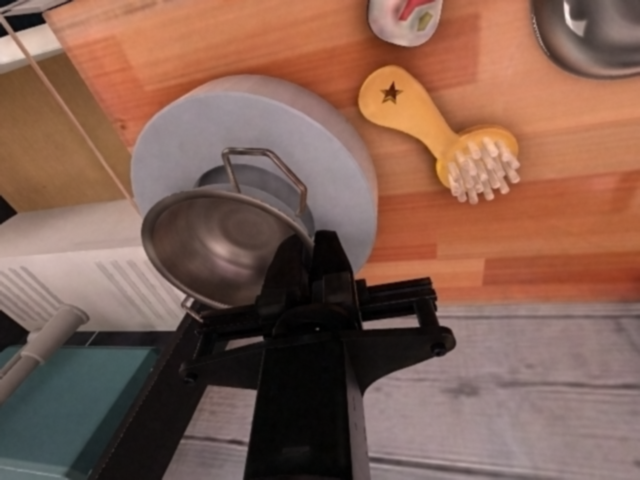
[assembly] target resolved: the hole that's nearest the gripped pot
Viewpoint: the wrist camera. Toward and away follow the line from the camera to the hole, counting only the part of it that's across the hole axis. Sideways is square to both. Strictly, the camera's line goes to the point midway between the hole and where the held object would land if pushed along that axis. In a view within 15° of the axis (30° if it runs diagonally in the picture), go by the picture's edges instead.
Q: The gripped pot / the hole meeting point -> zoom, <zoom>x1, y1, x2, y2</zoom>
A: <zoom>140, 100, 370, 330</zoom>
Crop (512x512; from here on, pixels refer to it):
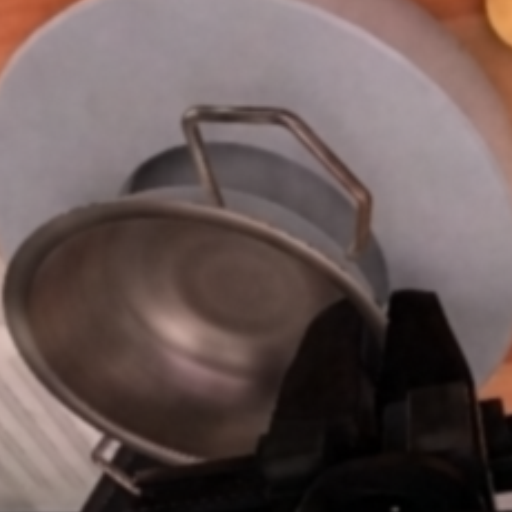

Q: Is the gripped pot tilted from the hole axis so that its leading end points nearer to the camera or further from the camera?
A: nearer

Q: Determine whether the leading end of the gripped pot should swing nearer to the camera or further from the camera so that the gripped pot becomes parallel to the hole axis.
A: further

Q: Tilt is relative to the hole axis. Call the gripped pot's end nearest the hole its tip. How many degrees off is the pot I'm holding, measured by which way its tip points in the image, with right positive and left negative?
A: -4°

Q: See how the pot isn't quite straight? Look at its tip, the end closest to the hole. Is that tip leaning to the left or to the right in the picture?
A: Left
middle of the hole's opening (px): [249, 273]
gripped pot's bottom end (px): [242, 284]
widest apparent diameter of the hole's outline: 294 px
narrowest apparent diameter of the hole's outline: 213 px
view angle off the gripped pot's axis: 46 degrees
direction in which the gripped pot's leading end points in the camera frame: [0.11, -0.69, 0.72]
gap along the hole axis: 6 mm
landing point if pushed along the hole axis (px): [249, 271]
